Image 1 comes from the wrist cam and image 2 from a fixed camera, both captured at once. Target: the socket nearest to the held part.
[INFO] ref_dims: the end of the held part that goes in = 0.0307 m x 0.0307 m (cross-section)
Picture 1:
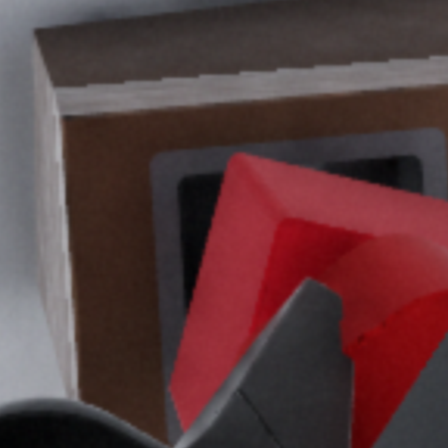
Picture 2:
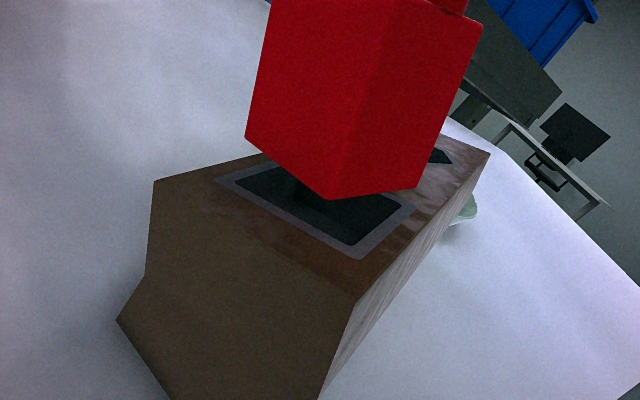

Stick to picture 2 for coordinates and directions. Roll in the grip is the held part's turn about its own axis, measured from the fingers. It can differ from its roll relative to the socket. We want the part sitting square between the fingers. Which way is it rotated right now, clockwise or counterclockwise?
Right now it's rotated counterclockwise, by 18.3°.
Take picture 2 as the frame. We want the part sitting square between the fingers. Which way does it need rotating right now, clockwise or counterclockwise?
It needs rotating clockwise, by 18.3°.
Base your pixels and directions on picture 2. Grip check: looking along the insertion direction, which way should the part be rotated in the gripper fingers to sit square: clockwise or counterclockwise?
Clockwise
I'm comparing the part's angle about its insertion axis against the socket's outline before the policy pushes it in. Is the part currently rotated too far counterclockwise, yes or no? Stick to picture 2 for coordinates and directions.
No.
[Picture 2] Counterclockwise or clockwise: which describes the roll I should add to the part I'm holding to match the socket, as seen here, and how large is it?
Counterclockwise, 18.2°.
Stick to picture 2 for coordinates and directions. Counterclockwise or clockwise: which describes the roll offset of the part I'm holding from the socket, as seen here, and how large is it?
Clockwise, 18.2°.
